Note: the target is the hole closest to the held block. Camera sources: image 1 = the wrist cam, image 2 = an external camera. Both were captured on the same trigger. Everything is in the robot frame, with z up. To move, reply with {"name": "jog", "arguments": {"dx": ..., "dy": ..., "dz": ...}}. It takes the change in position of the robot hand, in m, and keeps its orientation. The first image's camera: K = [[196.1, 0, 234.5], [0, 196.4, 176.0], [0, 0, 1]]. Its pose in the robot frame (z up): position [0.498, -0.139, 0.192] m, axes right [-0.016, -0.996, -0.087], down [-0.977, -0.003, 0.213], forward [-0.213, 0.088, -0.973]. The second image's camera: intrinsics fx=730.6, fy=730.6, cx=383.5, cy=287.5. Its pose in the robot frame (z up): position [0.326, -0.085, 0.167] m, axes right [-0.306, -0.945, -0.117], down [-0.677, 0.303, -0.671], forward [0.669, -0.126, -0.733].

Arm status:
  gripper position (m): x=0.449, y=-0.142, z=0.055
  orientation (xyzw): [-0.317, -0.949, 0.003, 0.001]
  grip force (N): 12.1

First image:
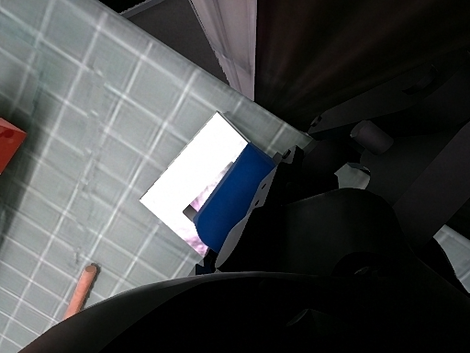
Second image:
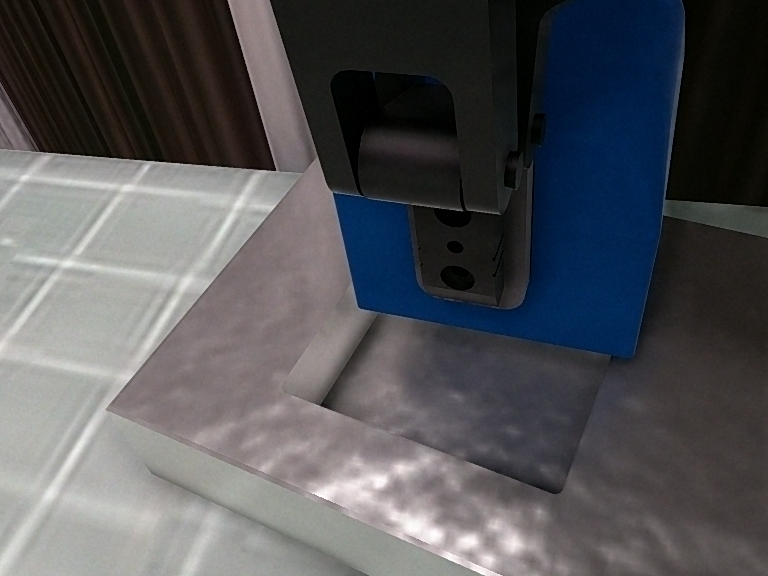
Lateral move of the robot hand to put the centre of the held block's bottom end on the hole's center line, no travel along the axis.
{"name": "jog", "arguments": {"dx": -0.018, "dy": 0.021, "dz": 0.000}}
